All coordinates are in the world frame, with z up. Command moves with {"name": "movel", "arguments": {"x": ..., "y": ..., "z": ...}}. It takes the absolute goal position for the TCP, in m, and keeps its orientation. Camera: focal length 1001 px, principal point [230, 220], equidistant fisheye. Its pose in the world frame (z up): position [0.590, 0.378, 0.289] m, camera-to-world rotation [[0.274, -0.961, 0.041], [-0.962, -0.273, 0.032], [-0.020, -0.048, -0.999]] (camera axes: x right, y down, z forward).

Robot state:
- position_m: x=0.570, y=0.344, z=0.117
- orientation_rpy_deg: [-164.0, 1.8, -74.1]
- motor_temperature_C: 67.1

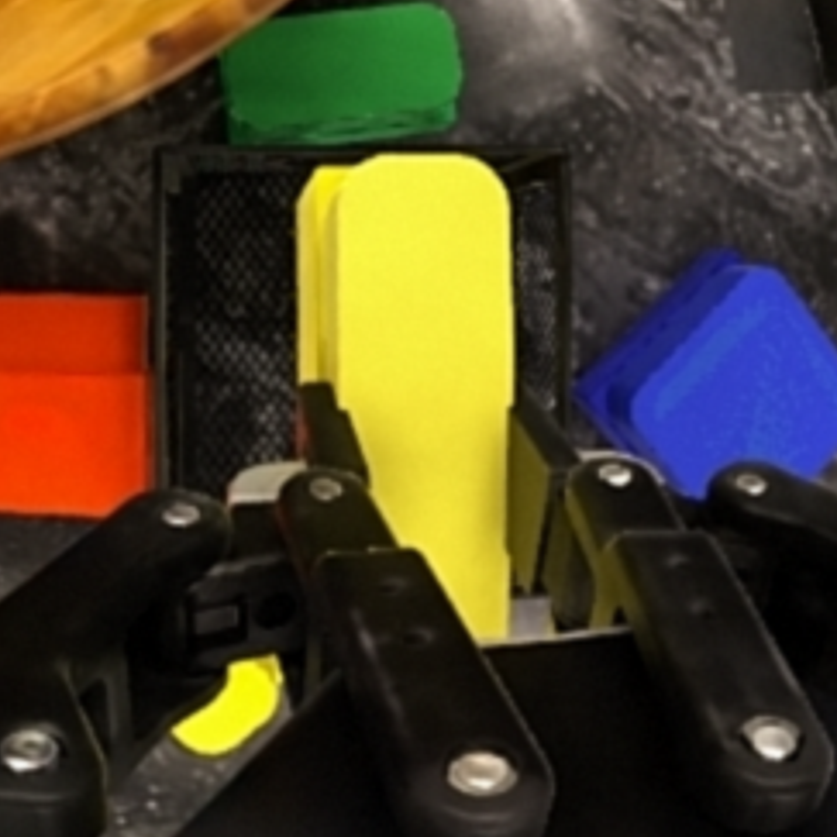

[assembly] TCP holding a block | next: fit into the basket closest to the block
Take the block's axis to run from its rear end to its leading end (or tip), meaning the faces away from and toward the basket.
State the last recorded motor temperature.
67.1 C

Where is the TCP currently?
x=0.570, y=0.344, z=0.117
